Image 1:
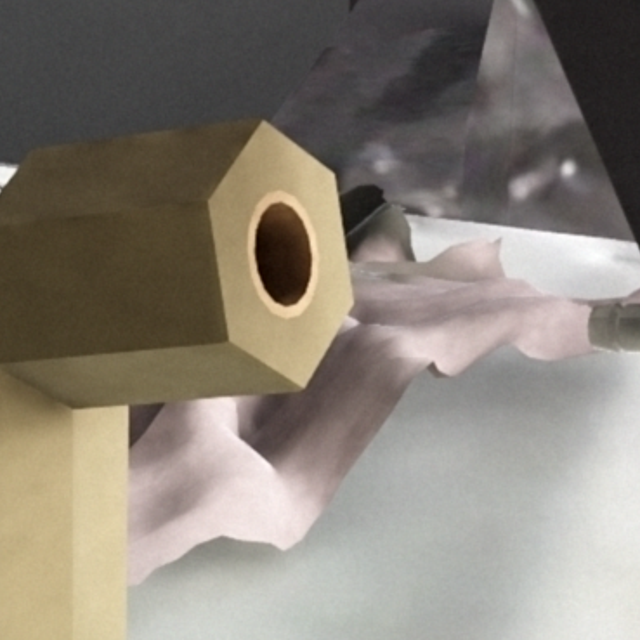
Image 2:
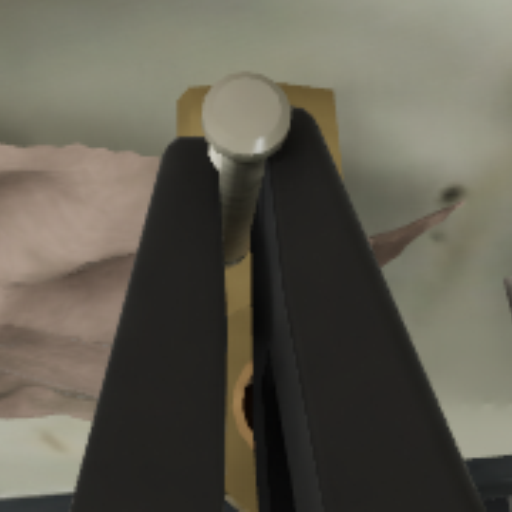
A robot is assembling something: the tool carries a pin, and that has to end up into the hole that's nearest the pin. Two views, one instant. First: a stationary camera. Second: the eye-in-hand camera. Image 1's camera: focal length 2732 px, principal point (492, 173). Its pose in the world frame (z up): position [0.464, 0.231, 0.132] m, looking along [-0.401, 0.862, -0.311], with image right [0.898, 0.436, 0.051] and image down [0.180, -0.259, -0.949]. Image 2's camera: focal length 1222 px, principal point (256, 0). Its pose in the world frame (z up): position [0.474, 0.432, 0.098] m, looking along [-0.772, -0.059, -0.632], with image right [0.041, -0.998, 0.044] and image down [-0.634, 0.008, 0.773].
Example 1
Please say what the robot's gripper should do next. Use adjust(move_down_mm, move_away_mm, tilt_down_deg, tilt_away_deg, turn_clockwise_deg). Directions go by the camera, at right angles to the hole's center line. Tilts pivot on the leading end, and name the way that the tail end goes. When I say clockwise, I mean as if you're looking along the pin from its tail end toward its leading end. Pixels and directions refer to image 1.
adjust(-8.7, -9.2, -6, 0, 0)
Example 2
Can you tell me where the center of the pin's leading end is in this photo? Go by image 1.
(596, 327)
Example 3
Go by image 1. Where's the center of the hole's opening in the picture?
(283, 254)
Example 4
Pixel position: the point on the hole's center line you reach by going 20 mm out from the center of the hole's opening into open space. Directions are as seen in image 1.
(488, 231)
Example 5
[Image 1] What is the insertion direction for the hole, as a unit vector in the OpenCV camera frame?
[-0.87, 0.11, 0.47]
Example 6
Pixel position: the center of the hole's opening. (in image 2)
(288, 403)
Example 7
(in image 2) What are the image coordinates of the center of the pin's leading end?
(224, 247)
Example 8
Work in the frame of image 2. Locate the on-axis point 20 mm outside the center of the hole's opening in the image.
(306, 385)
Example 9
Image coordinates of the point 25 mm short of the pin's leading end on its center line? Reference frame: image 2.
(242, 135)
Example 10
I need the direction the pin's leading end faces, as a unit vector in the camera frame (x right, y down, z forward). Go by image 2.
[-0.07, 0.47, 0.88]
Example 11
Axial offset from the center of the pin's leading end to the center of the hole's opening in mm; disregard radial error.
24.3 mm
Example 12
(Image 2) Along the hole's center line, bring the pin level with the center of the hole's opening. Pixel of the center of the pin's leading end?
(218, 293)
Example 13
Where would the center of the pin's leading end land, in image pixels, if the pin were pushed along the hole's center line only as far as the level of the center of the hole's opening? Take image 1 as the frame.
(349, 349)
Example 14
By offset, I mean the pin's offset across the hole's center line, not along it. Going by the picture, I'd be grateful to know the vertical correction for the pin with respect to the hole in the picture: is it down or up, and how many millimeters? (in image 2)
Down, 10.5 mm
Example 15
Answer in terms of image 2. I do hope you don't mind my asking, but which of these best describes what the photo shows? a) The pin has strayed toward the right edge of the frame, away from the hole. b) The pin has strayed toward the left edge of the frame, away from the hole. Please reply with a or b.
b
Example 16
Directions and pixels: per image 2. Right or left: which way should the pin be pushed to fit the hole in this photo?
It should be pushed to the right.
